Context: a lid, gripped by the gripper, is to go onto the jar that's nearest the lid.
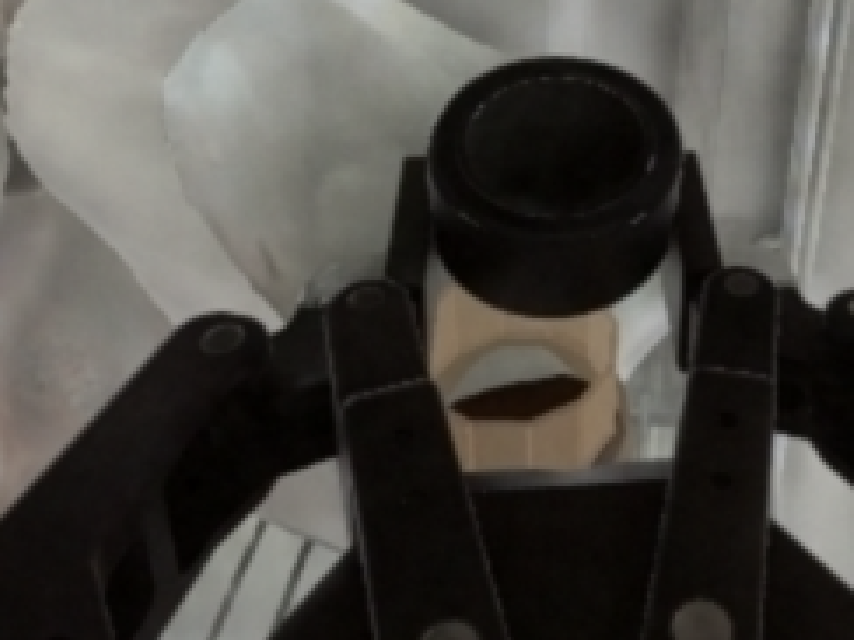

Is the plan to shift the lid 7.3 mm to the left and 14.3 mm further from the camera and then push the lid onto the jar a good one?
Not yet. That move goes the wrong way. Swing the lid's back end 12.2 degrees further from the camera, pivoting on its leading end. Shift the lid 7.3 mm to the left and 14.3 mm nearer to the camera. Then guide it straight on.
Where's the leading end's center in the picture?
(555, 215)
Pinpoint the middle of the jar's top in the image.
(513, 340)
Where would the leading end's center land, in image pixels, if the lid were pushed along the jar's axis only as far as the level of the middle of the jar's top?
(554, 282)
